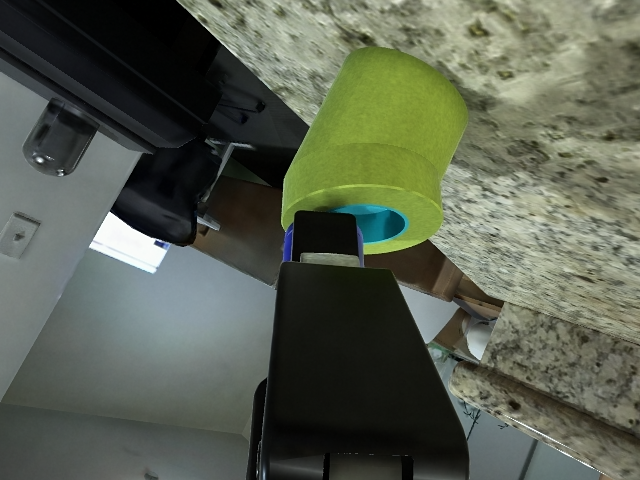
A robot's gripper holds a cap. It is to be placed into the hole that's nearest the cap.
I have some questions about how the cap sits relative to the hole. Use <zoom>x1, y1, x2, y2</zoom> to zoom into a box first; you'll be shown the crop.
<zoom>190, 120, 440, 370</zoom>
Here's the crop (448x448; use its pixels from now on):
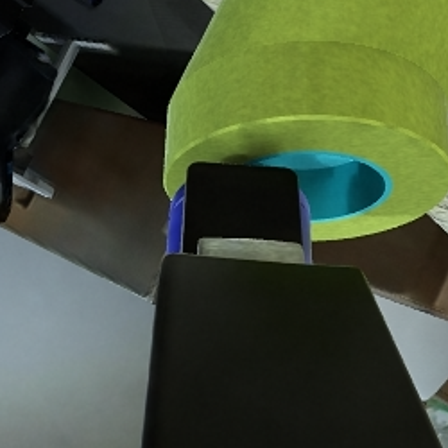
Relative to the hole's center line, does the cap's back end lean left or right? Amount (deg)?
right, 0.9 deg
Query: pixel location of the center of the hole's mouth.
[306, 190]
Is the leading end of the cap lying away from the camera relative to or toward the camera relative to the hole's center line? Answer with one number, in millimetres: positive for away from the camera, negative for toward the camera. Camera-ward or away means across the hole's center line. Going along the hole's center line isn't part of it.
-4.1
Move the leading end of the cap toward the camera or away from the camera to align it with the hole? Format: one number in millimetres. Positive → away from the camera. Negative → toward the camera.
4.1
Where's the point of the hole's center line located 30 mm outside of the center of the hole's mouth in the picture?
[308, 318]
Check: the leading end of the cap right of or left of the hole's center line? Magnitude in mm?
left, 14.9 mm
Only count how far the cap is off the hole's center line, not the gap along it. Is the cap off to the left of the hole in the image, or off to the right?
It's off to the left.
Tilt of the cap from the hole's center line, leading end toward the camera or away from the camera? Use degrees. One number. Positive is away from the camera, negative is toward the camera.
20.1
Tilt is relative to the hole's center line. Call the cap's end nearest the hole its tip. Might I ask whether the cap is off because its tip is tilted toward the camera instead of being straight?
No
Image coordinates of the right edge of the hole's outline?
[384, 190]
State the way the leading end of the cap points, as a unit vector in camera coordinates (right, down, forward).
[0.02, -0.73, 0.68]
